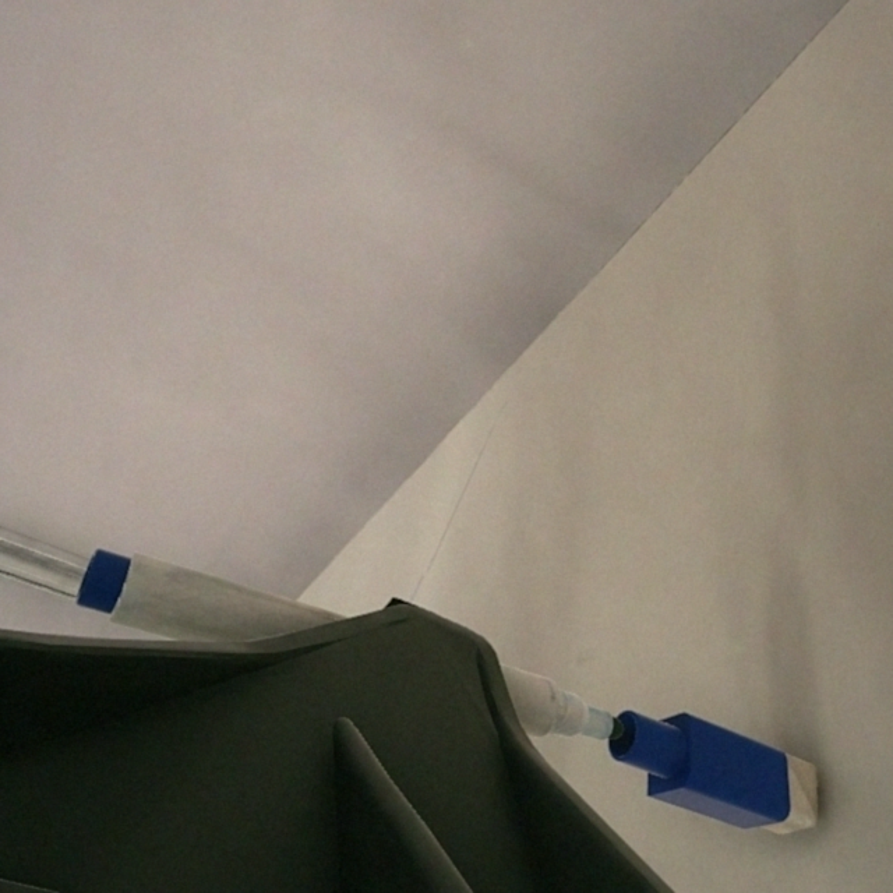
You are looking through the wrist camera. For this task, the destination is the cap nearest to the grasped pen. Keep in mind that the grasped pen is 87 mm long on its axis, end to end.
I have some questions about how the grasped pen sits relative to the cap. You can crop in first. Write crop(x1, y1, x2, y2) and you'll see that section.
crop(470, 570, 750, 850)
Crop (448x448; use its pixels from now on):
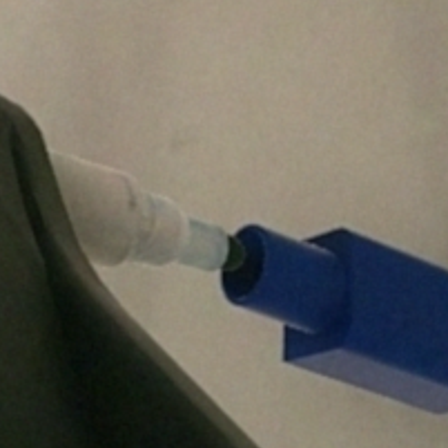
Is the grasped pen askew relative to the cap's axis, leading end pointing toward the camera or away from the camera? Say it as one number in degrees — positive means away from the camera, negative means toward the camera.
4
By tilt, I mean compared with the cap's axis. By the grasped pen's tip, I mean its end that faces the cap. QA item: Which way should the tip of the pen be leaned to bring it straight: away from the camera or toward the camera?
The tip should be leaned 4° toward the camera.
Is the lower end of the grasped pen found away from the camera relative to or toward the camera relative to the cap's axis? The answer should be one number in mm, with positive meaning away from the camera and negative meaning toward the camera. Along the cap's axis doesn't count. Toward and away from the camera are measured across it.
-8.1
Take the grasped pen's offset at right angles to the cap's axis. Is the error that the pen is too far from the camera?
No
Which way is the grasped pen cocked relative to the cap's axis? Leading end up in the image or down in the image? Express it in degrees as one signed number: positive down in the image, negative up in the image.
-3
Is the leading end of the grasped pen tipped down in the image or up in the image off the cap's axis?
Up
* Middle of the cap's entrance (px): [243, 263]
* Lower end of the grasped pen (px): [241, 256]
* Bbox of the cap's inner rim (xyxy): [222, 230, 264, 297]
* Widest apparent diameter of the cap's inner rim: 70 px
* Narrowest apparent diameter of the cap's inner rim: 39 px
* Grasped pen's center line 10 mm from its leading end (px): [162, 233]
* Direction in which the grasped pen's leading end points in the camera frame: [0.86, 0.35, 0.37]
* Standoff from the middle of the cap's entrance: 5.9 mm
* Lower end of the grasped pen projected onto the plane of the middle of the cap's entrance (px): [287, 273]
